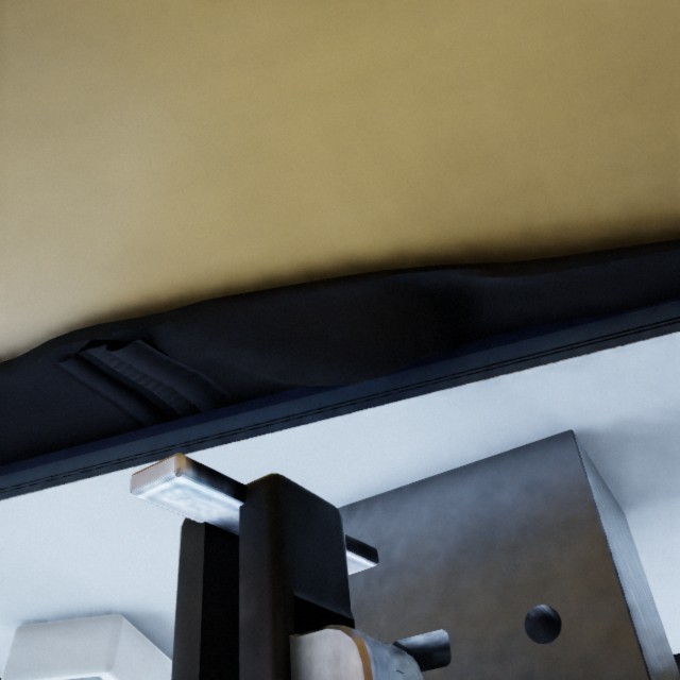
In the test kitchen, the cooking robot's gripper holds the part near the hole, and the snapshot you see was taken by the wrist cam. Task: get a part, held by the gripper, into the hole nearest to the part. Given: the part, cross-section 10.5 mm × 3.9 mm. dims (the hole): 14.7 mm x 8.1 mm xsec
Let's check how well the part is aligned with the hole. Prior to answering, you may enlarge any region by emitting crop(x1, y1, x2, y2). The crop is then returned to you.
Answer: crop(330, 480, 530, 680)
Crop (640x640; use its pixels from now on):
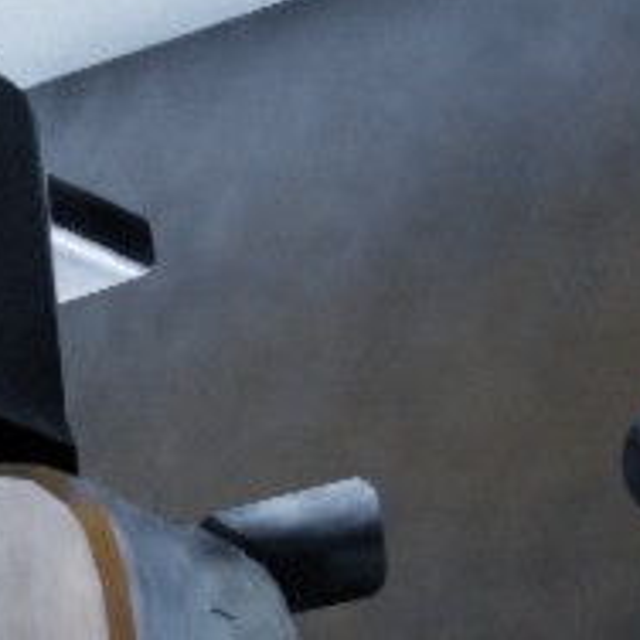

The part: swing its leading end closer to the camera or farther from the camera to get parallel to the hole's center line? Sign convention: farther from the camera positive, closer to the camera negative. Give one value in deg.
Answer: -4

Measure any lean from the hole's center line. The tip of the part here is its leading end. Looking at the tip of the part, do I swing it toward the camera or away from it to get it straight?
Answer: Toward

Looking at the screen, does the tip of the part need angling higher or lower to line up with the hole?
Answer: Lower

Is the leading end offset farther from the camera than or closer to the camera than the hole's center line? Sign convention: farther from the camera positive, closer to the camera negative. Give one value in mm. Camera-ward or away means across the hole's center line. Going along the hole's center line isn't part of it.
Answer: 5.0

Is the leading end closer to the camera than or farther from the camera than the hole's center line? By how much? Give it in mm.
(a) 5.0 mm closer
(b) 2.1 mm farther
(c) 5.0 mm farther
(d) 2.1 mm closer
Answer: c

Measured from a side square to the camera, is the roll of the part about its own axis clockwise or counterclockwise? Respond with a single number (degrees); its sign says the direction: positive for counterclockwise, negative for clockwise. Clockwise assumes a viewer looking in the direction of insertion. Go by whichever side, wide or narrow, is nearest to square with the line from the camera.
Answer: 36
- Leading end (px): [89, 267]
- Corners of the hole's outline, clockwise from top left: [193, 518], [375, 473], [391, 592], [202, 635]
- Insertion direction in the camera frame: [0.52, 0.57, 0.63]
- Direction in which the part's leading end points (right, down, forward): [0.54, 0.46, 0.70]
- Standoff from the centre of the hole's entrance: 30.0 mm
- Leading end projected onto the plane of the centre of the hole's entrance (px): [295, 418]
